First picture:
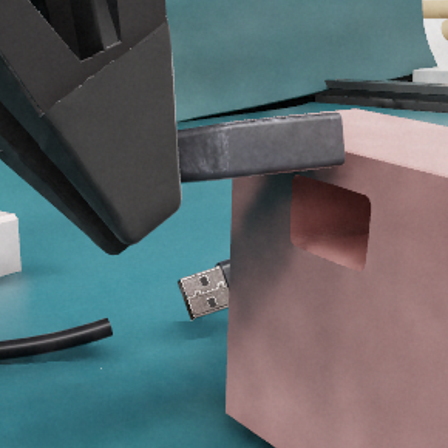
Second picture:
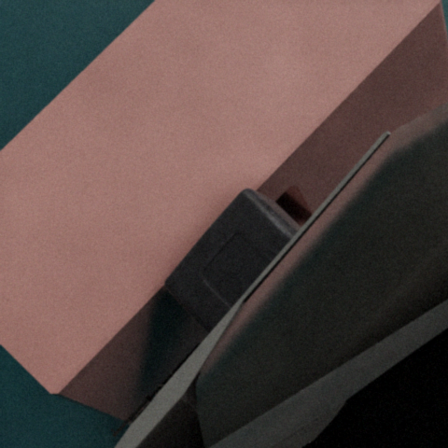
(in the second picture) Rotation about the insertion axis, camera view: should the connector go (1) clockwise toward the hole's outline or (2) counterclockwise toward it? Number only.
1
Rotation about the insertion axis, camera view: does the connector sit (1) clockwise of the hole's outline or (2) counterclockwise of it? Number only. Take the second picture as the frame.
2
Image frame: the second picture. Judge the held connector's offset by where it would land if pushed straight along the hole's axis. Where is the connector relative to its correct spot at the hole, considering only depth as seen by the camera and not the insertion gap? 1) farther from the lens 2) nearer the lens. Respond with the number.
2
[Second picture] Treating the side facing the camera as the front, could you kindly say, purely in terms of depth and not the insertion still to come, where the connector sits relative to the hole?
In front of it
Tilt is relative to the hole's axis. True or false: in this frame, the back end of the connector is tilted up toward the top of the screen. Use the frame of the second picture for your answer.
False
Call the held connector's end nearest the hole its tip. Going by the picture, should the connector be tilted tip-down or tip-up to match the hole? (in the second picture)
tip-down
